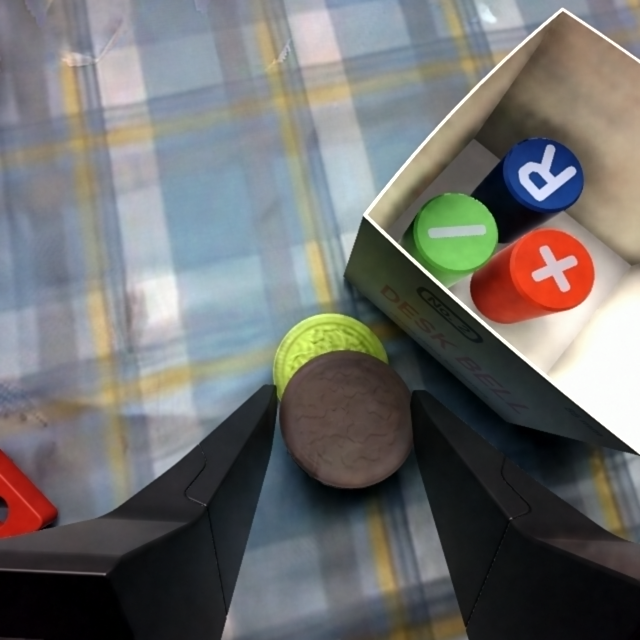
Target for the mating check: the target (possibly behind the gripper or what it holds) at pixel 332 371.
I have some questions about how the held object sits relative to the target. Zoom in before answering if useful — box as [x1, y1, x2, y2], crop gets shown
[170, 210, 530, 570]
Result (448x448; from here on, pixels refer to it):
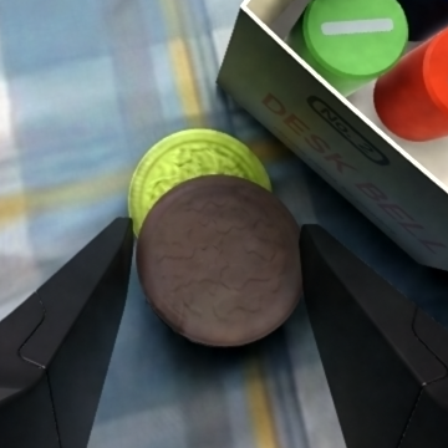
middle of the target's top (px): [202, 201]
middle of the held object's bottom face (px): [219, 257]
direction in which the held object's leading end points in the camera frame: [0.01, 0.51, 0.86]
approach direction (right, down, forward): [-0.02, 0.15, 0.99]
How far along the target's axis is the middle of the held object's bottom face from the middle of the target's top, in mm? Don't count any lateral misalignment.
Hard to tell when looking along the axis: about 0 to 14 mm. A look from the side would settle it.
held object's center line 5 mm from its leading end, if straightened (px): [221, 259]
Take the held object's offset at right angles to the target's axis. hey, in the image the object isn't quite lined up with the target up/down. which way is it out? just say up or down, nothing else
down
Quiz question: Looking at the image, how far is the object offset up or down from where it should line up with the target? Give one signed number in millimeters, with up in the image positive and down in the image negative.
-15 mm
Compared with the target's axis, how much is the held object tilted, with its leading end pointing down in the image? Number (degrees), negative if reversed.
21.9
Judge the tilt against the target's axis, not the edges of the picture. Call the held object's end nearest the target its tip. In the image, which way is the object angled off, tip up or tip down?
Tip down
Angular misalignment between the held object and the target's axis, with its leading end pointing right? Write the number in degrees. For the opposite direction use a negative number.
1.7
